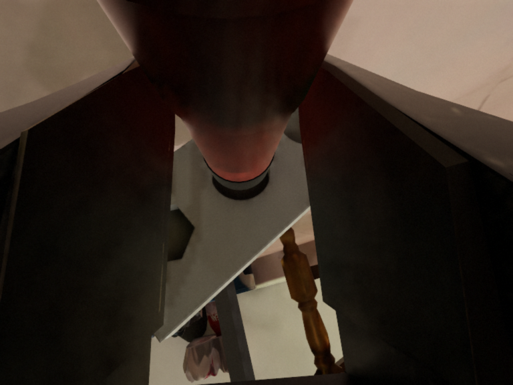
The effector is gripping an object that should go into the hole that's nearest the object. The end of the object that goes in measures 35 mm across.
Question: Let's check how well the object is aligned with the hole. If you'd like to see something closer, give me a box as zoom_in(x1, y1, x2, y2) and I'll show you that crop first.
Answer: zoom_in(70, 0, 380, 310)
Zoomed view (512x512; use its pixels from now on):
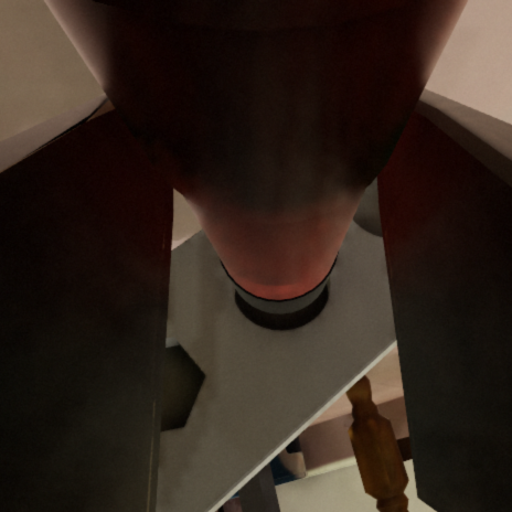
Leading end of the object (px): (279, 264)
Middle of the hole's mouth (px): (281, 283)
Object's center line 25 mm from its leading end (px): (278, 240)
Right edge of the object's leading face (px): (329, 263)
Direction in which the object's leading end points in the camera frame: [-0.05, 0.17, 0.98]
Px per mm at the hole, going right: 2.6
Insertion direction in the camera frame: [-0.04, 0.35, 0.94]
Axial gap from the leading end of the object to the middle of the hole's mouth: 15.0 mm
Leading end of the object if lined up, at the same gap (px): (280, 265)
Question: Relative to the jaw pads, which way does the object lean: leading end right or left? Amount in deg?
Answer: 0 deg
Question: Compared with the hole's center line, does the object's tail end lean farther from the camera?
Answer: No
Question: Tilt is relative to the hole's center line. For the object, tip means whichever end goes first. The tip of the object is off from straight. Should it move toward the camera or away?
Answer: toward
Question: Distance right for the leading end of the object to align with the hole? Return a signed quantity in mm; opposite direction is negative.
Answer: +0.3
